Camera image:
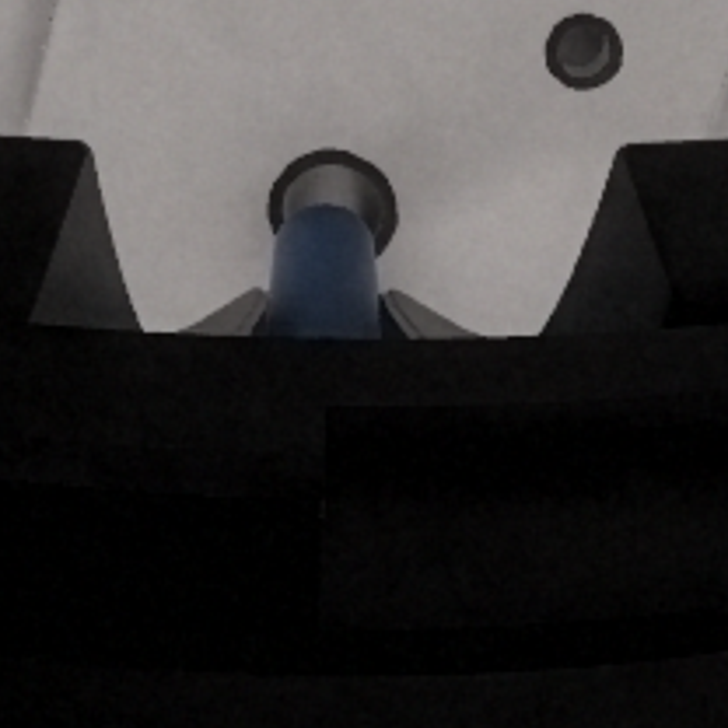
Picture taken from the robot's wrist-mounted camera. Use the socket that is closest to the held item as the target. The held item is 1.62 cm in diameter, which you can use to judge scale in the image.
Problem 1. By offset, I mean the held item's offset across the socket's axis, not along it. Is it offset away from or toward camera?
Away

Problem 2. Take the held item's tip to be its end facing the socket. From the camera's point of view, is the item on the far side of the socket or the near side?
The far side

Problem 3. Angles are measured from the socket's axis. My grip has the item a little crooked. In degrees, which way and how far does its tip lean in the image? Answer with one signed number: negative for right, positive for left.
7.0°

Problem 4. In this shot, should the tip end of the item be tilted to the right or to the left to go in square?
It should be tilted to the right.

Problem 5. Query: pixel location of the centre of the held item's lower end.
(323, 249)

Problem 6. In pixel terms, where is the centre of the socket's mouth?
(332, 212)

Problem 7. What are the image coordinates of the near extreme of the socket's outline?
(348, 166)

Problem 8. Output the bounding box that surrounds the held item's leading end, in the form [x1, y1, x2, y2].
[273, 203, 374, 294]

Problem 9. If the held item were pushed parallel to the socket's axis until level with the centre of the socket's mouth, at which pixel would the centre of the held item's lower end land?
(330, 231)

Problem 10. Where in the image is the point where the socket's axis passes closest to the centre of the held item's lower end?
(326, 229)
